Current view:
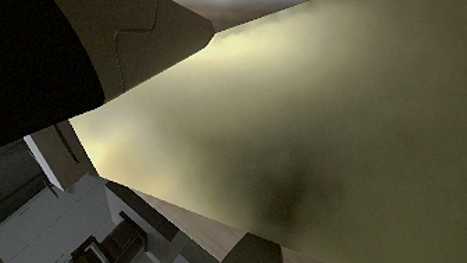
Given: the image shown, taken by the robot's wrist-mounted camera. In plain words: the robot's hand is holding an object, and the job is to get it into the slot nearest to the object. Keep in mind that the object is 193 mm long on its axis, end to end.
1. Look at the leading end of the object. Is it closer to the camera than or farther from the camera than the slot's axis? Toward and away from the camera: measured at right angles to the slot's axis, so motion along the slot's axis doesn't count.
Closer
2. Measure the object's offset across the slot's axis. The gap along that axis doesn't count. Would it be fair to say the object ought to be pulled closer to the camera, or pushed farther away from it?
pushed
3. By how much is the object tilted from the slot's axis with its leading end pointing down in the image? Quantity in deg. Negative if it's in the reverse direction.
0
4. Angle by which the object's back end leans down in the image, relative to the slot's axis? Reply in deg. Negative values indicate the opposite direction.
0
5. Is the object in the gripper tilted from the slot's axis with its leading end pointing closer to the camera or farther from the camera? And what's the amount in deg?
0 degrees
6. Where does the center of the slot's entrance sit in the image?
(58,131)
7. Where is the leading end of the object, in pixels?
(77,136)
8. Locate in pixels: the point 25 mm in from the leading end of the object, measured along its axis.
(93,138)
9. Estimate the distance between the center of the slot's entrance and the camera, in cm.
23.5 cm
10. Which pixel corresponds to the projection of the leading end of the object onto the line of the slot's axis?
(85,134)
